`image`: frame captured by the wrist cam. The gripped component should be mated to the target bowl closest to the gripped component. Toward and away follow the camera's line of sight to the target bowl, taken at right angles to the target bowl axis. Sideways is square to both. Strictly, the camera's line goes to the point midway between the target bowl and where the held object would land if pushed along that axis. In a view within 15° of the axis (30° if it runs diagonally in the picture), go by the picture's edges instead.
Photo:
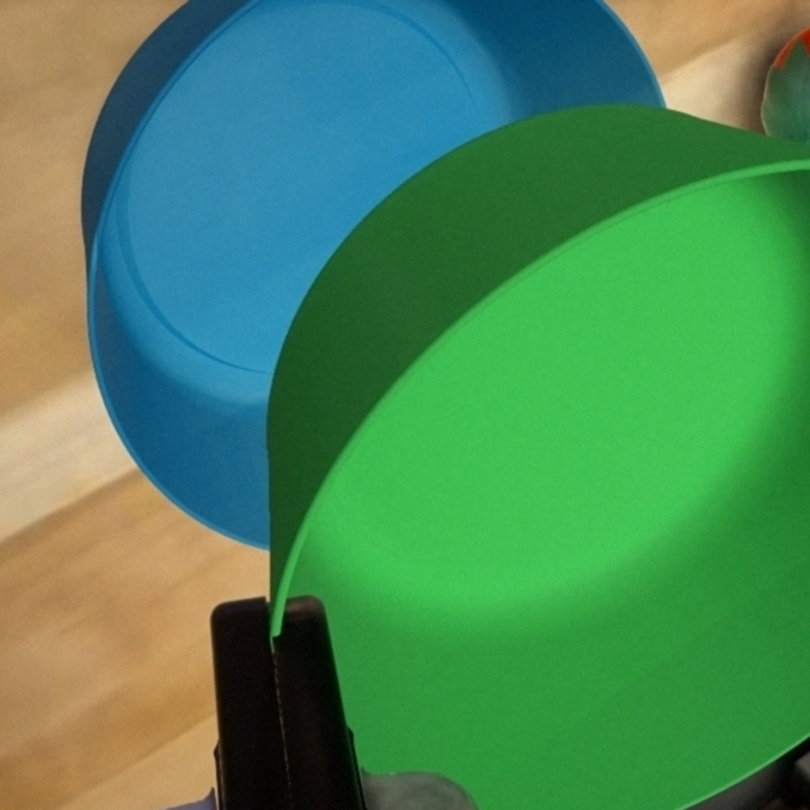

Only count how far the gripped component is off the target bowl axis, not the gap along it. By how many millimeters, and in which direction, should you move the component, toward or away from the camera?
5.4 mm toward the camera
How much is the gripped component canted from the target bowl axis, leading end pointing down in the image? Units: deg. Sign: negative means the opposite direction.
-9
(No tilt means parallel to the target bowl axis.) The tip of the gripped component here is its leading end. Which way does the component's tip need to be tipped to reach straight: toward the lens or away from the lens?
Toward the lens, by 2°.
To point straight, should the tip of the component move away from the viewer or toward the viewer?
toward
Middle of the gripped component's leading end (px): (551, 379)
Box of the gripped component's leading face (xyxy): [265, 101, 795, 597]
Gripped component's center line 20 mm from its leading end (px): (606, 449)
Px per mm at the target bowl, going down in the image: 5.4
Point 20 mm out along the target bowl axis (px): (475, 325)
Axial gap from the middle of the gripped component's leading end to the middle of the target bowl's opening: 37.5 mm
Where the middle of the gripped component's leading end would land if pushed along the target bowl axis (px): (441, 291)
